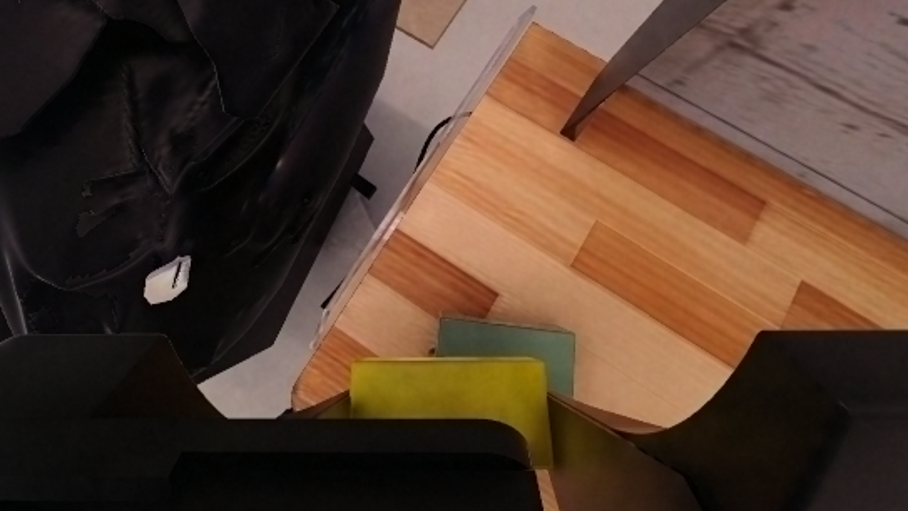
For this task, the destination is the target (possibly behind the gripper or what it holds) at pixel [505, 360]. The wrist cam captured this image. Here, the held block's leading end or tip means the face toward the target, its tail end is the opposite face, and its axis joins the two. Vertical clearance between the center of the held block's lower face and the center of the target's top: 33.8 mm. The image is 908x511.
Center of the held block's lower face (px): (447, 400)
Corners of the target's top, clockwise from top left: (439, 316), (577, 332), (574, 406), (432, 388)
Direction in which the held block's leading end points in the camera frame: [0.02, 0.37, 0.93]
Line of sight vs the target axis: 14°
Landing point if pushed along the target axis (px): (444, 376)
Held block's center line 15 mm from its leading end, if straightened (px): (448, 415)
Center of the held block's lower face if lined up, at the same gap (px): (520, 381)
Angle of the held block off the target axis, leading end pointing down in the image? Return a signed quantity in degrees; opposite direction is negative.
9
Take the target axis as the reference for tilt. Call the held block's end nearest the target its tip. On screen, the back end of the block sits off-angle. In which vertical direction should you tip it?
Down
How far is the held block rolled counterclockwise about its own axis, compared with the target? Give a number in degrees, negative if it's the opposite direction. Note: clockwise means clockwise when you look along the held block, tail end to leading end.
7
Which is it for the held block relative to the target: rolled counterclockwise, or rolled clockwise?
Counterclockwise
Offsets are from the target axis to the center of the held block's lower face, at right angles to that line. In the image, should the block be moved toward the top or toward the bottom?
Top
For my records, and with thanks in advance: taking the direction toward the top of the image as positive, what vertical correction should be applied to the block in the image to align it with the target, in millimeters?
+6.5 mm
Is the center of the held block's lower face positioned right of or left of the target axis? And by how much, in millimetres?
26.5 mm left
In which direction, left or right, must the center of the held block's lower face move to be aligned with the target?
Right
